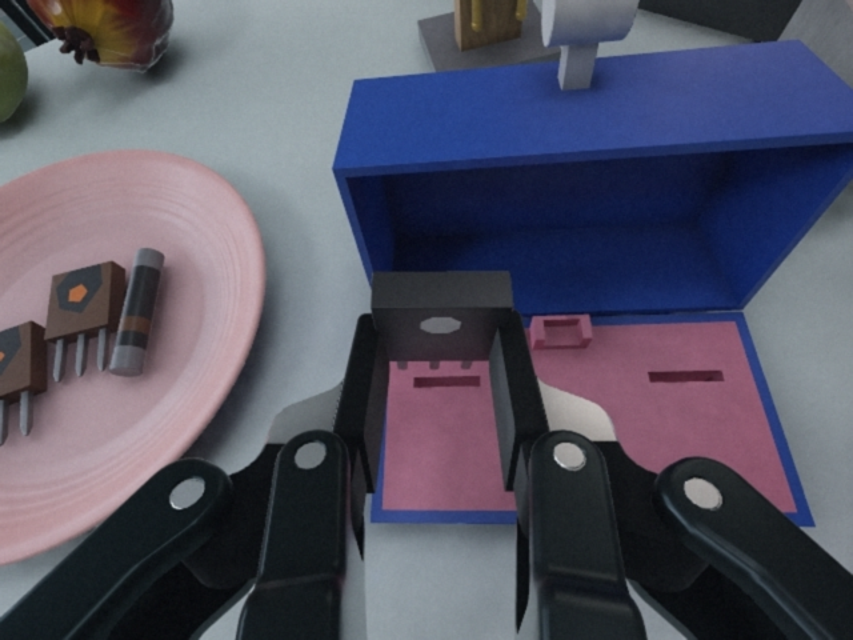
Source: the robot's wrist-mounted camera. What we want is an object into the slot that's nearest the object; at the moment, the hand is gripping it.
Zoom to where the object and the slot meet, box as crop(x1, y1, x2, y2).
crop(330, 270, 480, 420)
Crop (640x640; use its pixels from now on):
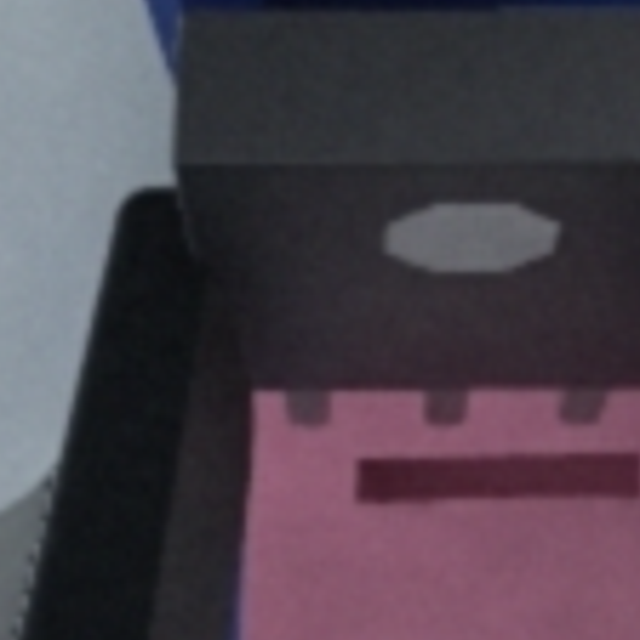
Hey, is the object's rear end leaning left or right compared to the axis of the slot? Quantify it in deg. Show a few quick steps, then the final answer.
Bottom at [442, 420]
50 mm back along its center line: [473, 120]
If it were straight, that would be at [358, 111]
The difference has a component of 109.4 px right
At about 19.36 px/mm, that's 109.4 / 19.36 = 5.7 mm
Its rear end leans asin(5.7 / 50) = 7° that way, so its bottom points left
Final answer: right, 7°
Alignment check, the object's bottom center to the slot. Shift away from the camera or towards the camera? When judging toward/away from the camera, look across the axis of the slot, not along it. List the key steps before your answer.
Bottom at [442, 420], slot at [498, 477]
Gap along the axis ≈ 20.5 mm
Pushed straight in, it lands at [463, 497]
Its miss has a component of 11.2 px towards the camera
Scale that way ≈ 11.12 px/mm
Offset = 11.2 / 11.12 = 1.0 mm
Final answer: away
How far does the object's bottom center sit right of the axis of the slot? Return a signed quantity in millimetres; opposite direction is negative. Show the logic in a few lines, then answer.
Bottom at [442, 420], slot at [498, 477]
Gap along the axis ≈ 20.5 mm
Pushed straight in, it lands at [463, 497]
Its miss has a component of 38.9 px left
Scale that way ≈ 11.59 px/mm
Offset = 38.9 / 11.59 = 3.4 mm
Final answer: -3.4
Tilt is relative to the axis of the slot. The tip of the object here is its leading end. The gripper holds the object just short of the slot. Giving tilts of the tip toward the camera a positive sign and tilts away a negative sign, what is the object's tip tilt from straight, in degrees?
-2°
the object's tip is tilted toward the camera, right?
no
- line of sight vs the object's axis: 18°
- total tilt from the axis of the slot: 7°
